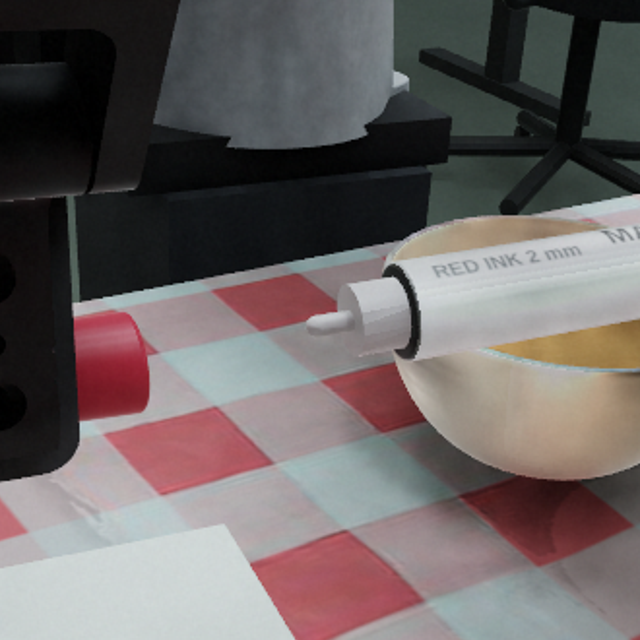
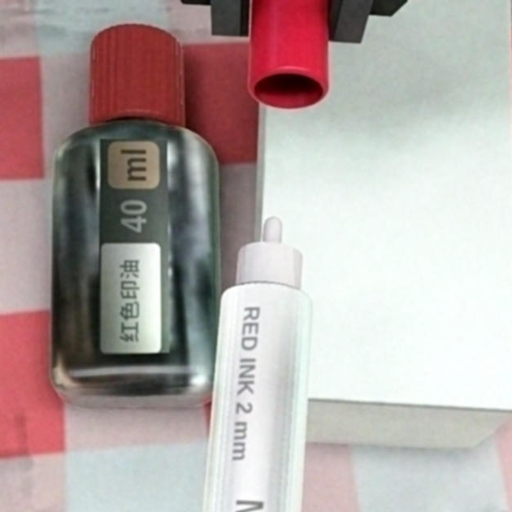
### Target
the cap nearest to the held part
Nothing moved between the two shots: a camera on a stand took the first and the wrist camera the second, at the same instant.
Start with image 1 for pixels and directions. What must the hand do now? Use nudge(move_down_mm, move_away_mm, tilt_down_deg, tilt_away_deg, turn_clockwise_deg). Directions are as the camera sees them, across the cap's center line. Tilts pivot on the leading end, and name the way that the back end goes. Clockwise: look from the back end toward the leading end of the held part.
nudge(1.3, 3.4, 1, 5, 0)
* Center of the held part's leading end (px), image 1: (306, 328)
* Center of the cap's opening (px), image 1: (135, 362)
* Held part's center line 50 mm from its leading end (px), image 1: (605, 277)
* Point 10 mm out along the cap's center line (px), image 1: (204, 352)
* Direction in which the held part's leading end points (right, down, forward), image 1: [-0.91, 0.21, -0.35]
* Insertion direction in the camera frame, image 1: [-0.88, 0.19, -0.43]
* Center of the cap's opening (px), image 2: (288, 91)
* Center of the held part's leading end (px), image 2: (273, 217)
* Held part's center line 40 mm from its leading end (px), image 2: (256, 453)
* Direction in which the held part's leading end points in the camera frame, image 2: [0.05, -0.95, 0.30]
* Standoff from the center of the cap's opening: 24.5 mm
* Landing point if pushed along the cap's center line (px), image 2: (275, 82)
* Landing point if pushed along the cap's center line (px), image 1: (140, 351)
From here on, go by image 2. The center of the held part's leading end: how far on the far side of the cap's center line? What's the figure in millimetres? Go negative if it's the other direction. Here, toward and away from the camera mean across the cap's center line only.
-2.9
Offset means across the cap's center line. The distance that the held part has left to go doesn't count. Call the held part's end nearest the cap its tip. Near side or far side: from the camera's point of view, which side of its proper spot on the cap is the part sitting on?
Near side
